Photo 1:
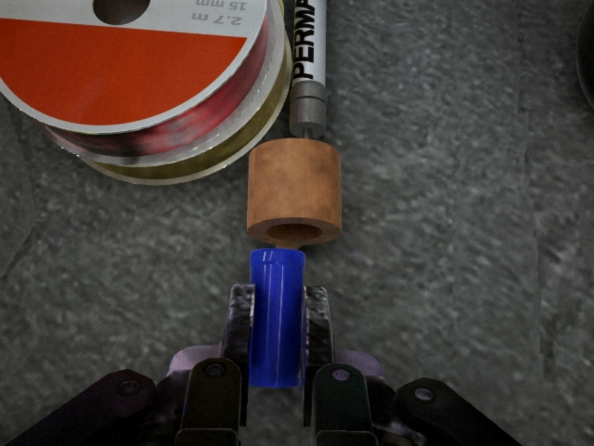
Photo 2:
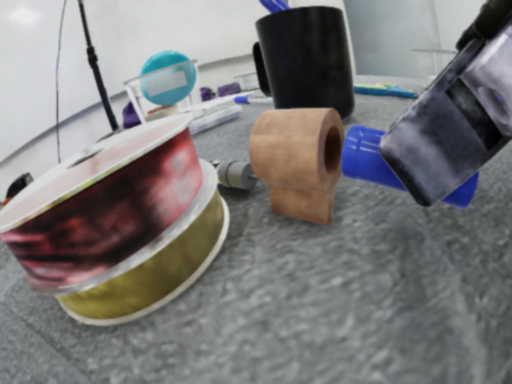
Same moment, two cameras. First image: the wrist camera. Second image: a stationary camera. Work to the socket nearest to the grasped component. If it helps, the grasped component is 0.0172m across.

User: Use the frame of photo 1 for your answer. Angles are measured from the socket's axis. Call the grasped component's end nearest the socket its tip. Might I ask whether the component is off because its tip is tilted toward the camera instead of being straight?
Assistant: Yes
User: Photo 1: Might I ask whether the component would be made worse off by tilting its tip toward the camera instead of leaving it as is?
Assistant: Yes
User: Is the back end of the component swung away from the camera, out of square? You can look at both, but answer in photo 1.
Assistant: Yes
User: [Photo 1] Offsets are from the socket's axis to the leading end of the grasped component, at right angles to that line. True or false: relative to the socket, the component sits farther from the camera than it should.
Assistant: False
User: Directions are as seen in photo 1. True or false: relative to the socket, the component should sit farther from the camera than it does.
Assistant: True
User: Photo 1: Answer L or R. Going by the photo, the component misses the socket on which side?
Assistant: L
